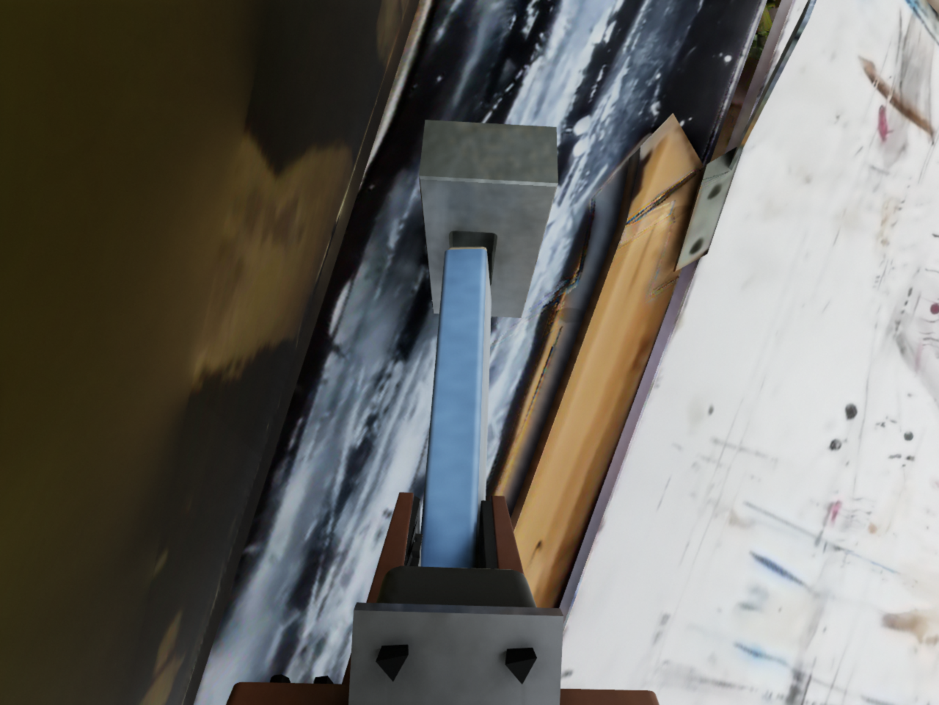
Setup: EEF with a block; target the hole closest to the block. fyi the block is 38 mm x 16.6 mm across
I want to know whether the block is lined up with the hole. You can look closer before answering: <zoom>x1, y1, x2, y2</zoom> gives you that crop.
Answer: <zoom>260, 210, 700, 650</zoom>
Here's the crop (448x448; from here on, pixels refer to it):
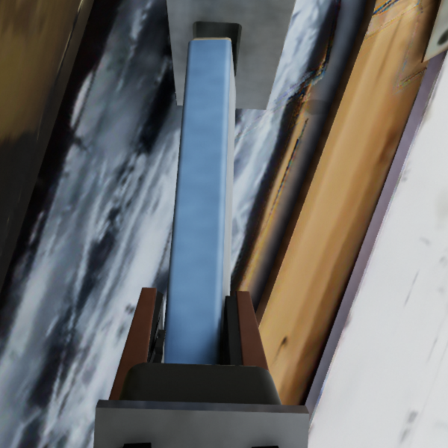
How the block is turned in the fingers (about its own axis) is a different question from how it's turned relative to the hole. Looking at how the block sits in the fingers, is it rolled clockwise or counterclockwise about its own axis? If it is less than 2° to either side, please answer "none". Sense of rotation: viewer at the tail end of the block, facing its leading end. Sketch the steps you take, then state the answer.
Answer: Across its leading end, its midline runs from (195, 60) to (232, 59)
Square in the fingers, that would run from (195, 58) to (232, 61)
So it's rolled about 9° counterclockwise
Answer: counterclockwise
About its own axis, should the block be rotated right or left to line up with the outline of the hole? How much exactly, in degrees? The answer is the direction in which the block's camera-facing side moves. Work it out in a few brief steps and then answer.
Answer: Across its leading end, its midline runs from (195, 60) to (232, 59)
Matched to the hole, that would run from (195, 58) to (232, 60)
So it's rolled about 7° left
Answer: right, 7°
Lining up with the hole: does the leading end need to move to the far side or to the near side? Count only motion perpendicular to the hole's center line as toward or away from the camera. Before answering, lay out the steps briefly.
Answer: Leading end at (214, 59), hole at (216, 52)
Gap along the axis ≈ 2.5 mm
Pushed straight in, it lands at (214, 54)
Its miss has a component of 2.8 px to the far side
Scale that way ≈ 1.34 px/mm
Offset = 2.8 / 1.34 = 2.1 mm
Answer: near side
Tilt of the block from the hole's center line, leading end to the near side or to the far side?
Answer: far side
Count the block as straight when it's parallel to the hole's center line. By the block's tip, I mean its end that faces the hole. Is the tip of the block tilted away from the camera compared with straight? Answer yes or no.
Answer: yes
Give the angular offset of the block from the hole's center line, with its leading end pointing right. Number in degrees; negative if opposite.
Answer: 0
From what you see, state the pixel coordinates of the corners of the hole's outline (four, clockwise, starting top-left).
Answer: (192, 20), (242, 23), (235, 77), (194, 75)
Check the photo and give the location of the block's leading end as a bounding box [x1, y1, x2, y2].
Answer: [190, 34, 234, 81]
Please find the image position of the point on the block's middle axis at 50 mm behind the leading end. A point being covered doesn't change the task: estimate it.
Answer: (208, 169)
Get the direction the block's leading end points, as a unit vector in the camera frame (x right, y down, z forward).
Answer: [0.05, -0.89, 0.45]
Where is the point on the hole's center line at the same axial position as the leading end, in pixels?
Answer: (215, 57)
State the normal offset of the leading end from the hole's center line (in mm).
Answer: 2.1 mm
